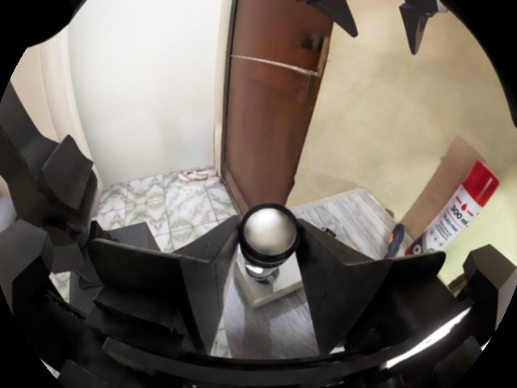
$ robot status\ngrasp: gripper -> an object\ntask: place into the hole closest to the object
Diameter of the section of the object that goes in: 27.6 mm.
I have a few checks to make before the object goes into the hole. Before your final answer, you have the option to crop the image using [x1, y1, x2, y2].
[200, 170, 330, 300]
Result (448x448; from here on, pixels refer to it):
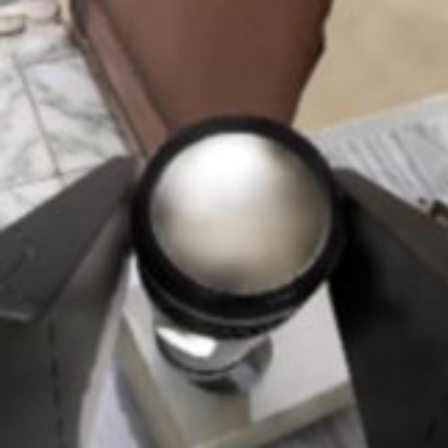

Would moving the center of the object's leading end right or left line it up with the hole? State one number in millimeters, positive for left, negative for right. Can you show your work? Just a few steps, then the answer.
Leading end at (203, 334), hole at (223, 347)
Gap along the axis ≈ 4.7 mm
Pushed straight in, it lands at (201, 340)
Its miss has a component of 23.3 px left
Scale that way ≈ 3.41 px/mm
Offset = 23.3 / 3.41 = 6.8 mm
So: -6.8

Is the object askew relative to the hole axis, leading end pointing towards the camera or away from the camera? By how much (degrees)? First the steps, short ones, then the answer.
If it were straight, the object would be seen about 26° from end-on
It's seen about 10° from end-on
Its tail end leans 26 - 10 = 16° towards the camera, so its leading end points away from the camera
So: 16° away

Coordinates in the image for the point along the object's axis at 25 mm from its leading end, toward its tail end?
(208, 317)

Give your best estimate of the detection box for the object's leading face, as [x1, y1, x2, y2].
[154, 288, 250, 380]

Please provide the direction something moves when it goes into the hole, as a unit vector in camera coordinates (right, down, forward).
[-0.12, 0.73, 0.67]

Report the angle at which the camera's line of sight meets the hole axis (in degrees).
26

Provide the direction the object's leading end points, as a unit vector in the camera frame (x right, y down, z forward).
[-0.05, 0.53, 0.85]
